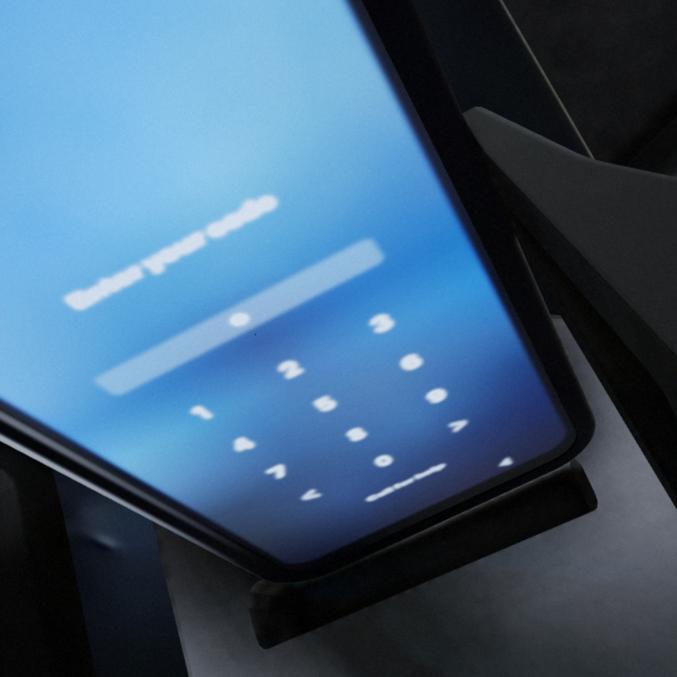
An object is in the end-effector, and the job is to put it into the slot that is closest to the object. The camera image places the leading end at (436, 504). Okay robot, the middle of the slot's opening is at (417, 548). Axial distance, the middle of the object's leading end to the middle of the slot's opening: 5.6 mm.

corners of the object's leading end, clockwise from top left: (305, 543), (560, 424), (578, 461), (314, 582)
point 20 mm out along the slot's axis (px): (400, 539)
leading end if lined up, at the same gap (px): (413, 546)

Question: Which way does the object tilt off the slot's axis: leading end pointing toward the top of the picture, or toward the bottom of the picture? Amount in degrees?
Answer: 11° down

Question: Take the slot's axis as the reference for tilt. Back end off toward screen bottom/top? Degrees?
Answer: Toward screen top, 11°

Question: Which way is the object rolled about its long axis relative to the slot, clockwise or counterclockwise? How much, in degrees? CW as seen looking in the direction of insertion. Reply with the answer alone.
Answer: 0°

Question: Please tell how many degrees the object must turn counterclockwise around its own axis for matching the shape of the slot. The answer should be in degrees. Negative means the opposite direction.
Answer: 0
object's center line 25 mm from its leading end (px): (396, 463)

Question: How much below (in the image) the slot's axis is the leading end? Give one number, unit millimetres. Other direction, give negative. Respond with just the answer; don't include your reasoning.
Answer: -9.2

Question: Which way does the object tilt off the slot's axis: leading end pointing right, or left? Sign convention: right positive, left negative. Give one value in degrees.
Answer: 10

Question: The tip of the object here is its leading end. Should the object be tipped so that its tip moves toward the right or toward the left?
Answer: Its tip should move toward the left.
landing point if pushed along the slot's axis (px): (440, 507)
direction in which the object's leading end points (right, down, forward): [0.37, 0.52, 0.77]
